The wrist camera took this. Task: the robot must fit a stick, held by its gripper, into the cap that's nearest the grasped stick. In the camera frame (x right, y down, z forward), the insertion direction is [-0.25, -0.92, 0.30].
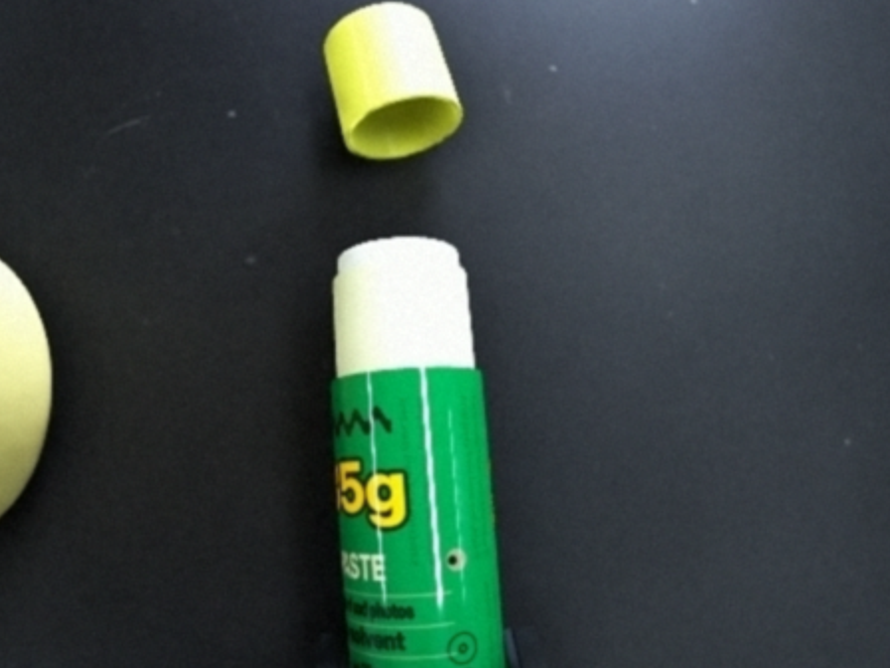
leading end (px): (397, 256)
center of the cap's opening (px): (404, 129)
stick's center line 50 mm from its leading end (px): (415, 504)
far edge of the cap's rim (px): (409, 153)
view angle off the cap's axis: 61°
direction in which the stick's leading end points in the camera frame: [-0.07, -0.95, 0.29]
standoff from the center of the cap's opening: 37 mm
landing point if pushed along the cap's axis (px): (358, 105)
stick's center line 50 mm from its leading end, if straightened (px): (461, 497)
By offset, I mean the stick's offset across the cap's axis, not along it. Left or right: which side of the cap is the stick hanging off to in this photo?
left
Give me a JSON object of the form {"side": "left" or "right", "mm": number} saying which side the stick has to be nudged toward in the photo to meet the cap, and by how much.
{"side": "right", "mm": 9}
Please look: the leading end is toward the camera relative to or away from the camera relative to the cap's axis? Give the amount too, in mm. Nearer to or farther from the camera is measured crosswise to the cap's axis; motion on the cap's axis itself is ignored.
toward, 16 mm
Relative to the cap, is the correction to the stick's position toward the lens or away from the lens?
Away from the lens
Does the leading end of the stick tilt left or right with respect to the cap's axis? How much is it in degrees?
right, 10°
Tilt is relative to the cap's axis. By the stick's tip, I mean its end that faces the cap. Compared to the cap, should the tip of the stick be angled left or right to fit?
Left.
